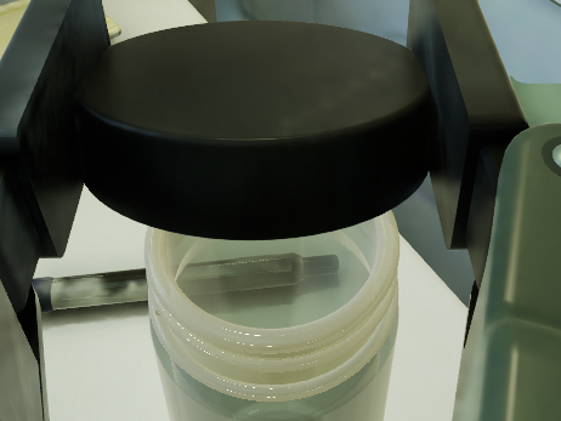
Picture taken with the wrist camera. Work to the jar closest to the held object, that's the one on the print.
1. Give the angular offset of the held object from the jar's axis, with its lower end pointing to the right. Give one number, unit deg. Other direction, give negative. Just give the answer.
-1.7

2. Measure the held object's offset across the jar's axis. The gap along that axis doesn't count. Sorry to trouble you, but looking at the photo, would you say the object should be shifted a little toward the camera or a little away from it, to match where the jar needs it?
away

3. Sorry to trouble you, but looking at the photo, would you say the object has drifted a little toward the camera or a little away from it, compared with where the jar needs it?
toward

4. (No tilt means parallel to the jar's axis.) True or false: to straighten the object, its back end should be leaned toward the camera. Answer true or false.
true

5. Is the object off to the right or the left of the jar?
It's off to the left.

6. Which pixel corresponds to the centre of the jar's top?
(271, 229)

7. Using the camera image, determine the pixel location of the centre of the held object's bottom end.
(254, 147)

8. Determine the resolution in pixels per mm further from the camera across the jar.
4.6

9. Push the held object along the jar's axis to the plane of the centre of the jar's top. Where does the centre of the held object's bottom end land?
(260, 241)

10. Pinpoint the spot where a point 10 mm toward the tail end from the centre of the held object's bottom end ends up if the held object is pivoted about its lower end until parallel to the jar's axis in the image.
(251, 96)
